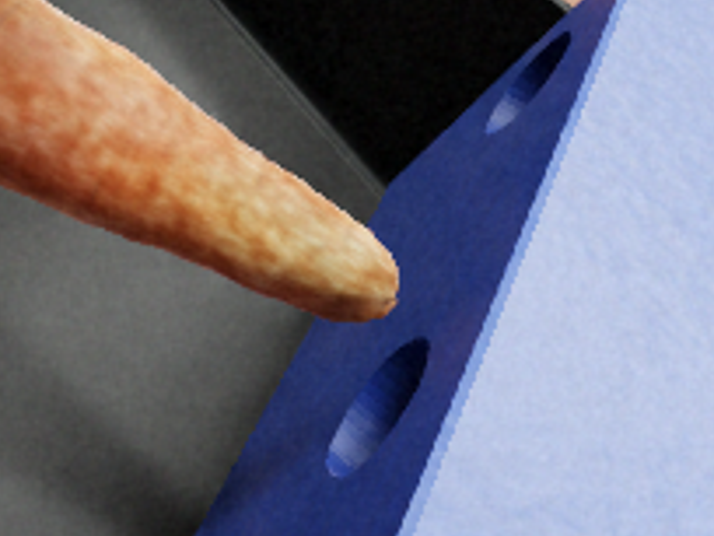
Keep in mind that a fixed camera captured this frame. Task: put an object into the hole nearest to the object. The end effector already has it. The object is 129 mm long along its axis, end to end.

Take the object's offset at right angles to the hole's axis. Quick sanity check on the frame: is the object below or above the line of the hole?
Above
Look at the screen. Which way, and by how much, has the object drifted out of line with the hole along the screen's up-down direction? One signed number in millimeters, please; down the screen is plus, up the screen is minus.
-7.9 mm
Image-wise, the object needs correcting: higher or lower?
Lower
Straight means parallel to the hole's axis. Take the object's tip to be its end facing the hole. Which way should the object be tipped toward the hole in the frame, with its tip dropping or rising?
dropping
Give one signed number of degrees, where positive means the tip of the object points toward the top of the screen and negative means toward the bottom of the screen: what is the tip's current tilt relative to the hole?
8
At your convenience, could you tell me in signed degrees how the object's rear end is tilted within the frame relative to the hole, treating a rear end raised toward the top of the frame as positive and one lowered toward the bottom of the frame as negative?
-8°
